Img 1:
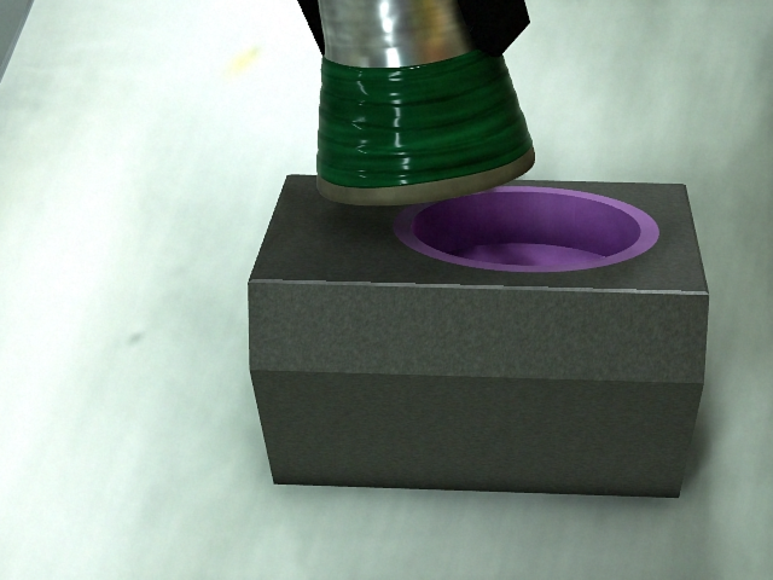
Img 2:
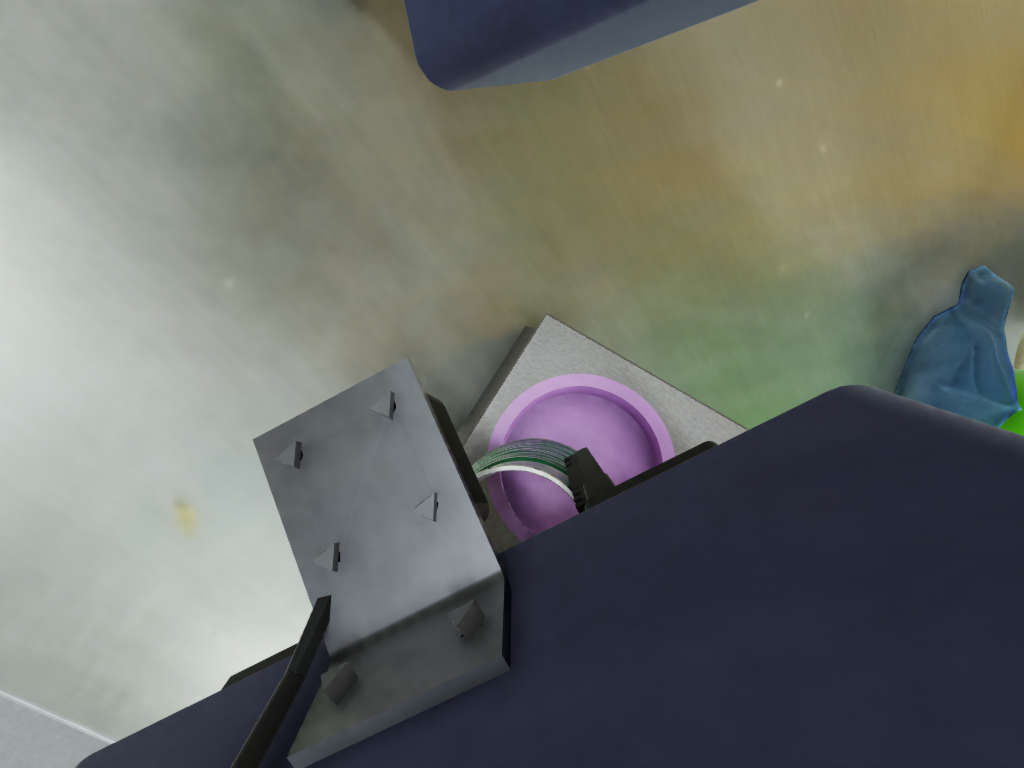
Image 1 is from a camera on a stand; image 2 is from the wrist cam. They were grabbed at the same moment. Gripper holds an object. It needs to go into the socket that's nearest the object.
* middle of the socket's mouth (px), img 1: (525, 226)
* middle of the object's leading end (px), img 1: (426, 174)
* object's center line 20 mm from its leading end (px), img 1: (416, 100)
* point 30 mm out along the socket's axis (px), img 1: (529, 115)
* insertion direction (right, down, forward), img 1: [0.00, 0.94, 0.35]
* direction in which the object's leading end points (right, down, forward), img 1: [0.14, 0.94, 0.30]
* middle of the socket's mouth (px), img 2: (580, 465)
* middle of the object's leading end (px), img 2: (534, 523)
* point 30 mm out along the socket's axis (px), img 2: (588, 458)
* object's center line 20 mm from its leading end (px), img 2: (528, 530)
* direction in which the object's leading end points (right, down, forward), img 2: [0.14, 0.10, 0.99]
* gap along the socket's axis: 12.5 mm
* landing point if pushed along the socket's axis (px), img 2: (534, 522)
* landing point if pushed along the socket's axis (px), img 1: (426, 219)
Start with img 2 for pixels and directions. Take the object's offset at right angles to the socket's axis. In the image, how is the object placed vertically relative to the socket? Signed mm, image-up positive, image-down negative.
-20.3 mm
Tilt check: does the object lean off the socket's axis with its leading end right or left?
right
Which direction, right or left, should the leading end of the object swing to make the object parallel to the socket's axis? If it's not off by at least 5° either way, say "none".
left
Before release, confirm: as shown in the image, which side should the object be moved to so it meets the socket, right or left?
Right
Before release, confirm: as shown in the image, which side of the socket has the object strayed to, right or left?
Left
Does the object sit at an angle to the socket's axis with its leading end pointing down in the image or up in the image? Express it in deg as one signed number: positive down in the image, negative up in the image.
-6
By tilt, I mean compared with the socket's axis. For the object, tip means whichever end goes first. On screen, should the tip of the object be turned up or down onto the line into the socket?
down
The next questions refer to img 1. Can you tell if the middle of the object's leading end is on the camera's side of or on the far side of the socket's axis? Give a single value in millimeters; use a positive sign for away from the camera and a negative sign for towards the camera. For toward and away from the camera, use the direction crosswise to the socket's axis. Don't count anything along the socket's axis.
4.4
